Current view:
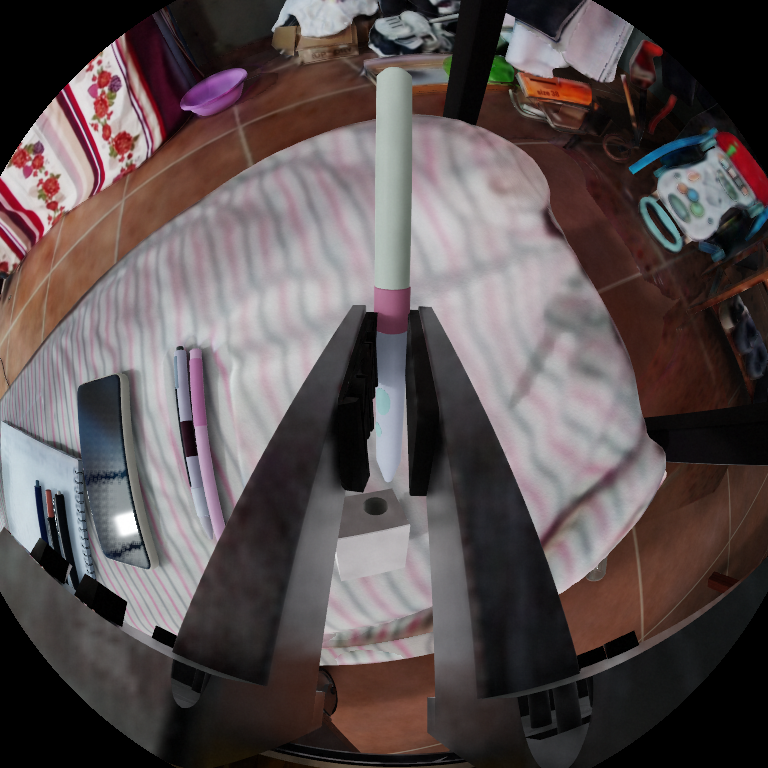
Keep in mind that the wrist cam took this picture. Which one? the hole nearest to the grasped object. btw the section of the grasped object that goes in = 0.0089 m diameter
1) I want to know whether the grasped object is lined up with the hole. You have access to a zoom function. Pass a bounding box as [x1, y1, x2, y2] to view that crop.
[310, 390, 500, 580]
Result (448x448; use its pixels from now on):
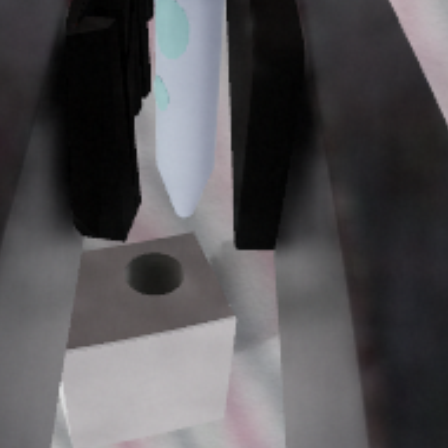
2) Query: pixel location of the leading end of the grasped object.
[184, 210]
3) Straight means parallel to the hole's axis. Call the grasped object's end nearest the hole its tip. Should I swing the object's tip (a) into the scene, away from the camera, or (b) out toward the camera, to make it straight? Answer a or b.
b
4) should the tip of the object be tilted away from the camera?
no
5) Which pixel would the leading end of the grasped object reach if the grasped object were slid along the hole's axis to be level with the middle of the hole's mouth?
[181, 297]
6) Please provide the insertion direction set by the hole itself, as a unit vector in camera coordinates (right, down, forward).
[-0.02, 0.92, 0.39]
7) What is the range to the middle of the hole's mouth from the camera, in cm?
13.9 cm
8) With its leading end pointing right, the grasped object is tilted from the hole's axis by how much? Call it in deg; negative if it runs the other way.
1
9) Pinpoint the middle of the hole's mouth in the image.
[154, 273]
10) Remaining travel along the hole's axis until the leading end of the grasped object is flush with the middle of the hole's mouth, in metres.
0.0219 m
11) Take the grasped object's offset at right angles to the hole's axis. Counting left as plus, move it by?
5.1 mm
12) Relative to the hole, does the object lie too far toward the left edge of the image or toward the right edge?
It lies too far toward the right edge.
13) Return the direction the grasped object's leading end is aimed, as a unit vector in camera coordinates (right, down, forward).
[-0.01, 0.85, 0.53]
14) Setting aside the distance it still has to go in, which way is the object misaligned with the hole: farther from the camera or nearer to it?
Nearer
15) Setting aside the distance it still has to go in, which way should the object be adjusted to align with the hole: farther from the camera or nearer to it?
Farther
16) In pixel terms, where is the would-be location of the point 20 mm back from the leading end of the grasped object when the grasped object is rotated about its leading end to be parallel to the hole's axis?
[188, 111]
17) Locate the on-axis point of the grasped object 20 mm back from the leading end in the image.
[186, 124]
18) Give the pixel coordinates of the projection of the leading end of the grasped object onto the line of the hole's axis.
[154, 187]
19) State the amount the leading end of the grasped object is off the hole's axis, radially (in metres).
0.0080
